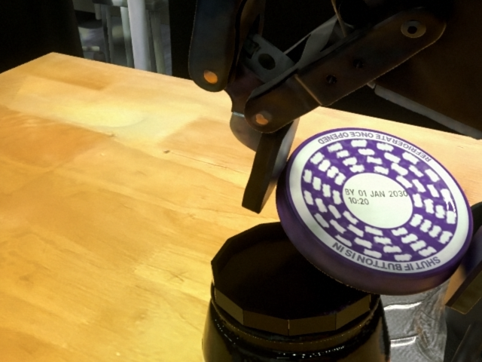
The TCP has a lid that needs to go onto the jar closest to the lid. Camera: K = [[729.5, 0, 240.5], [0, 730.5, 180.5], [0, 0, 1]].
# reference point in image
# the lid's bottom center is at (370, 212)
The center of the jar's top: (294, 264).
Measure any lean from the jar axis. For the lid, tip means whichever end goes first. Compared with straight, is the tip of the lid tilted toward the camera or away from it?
The tip is tilted 17° away from the camera.

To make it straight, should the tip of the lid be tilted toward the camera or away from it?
The tip should be tilted 17° toward the camera.

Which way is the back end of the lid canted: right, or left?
It's canted right.

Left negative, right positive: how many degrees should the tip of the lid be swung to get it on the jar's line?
16°
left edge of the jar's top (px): (210, 262)
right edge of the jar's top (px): (380, 267)
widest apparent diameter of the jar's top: 167 px
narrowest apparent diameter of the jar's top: 99 px
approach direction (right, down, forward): [0.05, 0.87, 0.49]
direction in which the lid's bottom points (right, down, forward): [-0.19, 0.66, 0.73]
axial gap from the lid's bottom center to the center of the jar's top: 21 mm
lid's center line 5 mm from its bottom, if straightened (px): (371, 200)
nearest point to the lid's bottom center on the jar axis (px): (293, 214)
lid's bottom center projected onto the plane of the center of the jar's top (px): (368, 263)
